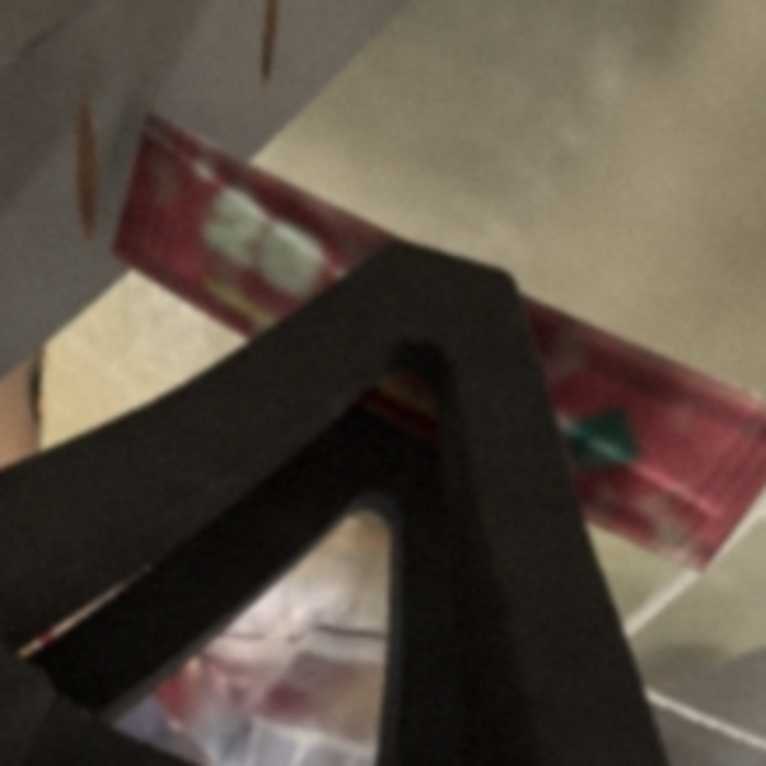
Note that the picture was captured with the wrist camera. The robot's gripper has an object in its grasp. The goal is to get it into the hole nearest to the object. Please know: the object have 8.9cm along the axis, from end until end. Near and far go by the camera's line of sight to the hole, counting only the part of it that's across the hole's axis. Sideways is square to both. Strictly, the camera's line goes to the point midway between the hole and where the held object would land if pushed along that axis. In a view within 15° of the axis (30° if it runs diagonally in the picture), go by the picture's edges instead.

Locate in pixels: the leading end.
(126, 185)
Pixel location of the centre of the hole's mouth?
(86, 175)
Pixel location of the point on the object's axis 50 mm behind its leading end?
(470, 372)
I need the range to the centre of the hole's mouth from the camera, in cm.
12.9 cm
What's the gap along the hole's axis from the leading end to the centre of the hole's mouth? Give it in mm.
5.9 mm
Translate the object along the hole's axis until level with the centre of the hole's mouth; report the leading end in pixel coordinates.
(92, 165)
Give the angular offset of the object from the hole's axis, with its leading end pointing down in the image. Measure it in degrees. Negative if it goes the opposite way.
0
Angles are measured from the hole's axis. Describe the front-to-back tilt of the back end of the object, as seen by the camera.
Leaning away from the camera
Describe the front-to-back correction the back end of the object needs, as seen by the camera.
Leaning toward the camera
